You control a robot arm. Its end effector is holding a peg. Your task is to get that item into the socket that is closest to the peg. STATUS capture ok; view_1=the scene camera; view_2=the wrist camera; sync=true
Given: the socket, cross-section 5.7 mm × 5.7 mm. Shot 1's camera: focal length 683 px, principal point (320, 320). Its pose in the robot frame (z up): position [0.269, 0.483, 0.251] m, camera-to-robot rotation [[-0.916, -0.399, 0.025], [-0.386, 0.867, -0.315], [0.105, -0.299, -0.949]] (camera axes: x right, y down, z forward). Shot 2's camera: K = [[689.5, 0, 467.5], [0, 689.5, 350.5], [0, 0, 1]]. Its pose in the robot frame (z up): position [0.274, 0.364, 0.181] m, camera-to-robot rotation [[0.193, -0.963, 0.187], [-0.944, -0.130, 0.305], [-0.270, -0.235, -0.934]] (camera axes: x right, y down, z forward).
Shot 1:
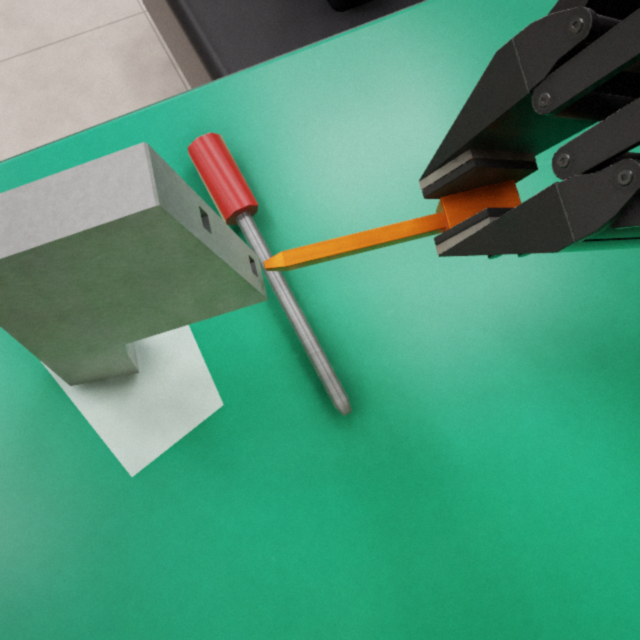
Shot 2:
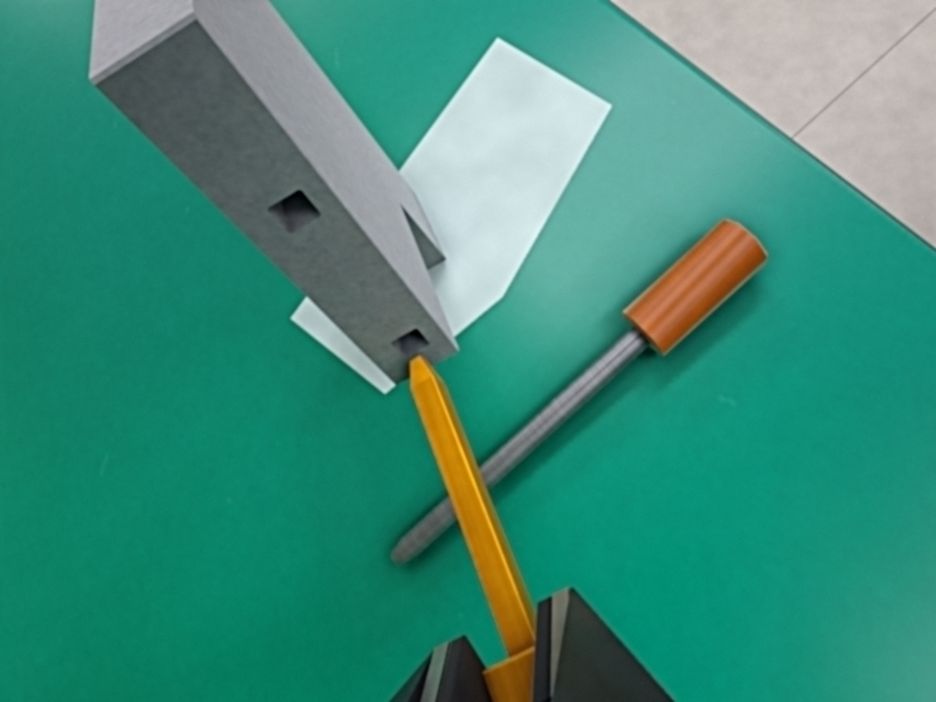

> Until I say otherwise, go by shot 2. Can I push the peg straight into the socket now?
No. Tilt the peg's back end 8 degrees toward the viewer, pivoting on its leading end. Twist it 5 degrees clockwise, as seen from its back end. Move the peg 2 mm toward the viewer. Then slide it straight in.
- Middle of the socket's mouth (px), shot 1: (253, 266)
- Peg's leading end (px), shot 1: (264, 266)
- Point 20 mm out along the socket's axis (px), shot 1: (318, 245)
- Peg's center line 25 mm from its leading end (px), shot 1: (346, 246)
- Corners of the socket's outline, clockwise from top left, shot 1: (248, 254), (254, 260), (258, 278), (252, 272)
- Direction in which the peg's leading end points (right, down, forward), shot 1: [-0.97, 0.24, 0.01]
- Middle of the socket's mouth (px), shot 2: (410, 343)
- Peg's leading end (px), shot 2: (417, 359)
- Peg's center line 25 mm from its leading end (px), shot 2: (463, 479)
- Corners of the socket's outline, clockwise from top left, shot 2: (389, 342), (416, 327), (430, 343), (404, 357)
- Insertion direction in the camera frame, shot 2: [-0.30, -0.73, 0.62]
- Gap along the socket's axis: 3 mm
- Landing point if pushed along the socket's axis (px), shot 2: (413, 349)
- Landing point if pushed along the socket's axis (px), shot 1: (255, 269)
